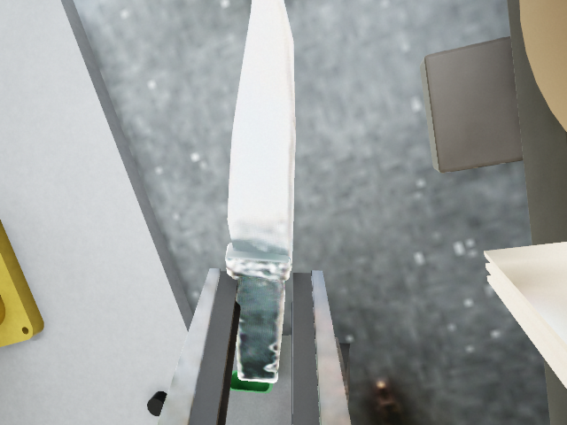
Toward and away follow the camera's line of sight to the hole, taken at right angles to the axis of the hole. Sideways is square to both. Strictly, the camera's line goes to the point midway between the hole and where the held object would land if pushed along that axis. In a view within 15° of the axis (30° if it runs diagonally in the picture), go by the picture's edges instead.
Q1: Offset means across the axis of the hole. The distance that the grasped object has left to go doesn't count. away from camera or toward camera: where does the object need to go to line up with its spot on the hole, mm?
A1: away from camera, 6.9 mm
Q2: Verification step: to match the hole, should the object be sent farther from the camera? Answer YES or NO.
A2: YES
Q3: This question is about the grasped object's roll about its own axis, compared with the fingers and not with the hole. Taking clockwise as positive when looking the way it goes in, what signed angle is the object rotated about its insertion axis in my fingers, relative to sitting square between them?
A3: 3°
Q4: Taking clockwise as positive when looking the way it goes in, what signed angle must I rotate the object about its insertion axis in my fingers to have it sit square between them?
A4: -3°
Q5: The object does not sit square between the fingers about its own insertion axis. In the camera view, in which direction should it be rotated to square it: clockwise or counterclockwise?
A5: Counterclockwise
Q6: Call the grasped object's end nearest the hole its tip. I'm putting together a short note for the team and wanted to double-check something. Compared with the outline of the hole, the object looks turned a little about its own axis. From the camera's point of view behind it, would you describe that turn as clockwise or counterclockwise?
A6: Counterclockwise
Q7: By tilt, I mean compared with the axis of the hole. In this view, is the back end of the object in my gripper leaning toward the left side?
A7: No
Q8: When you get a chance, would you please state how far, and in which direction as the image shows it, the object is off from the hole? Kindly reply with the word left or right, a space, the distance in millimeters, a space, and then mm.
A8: right 5.3 mm
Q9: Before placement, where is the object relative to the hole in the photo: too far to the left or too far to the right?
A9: It's too far to the right.
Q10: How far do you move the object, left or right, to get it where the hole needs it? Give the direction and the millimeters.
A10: 5.3 mm left
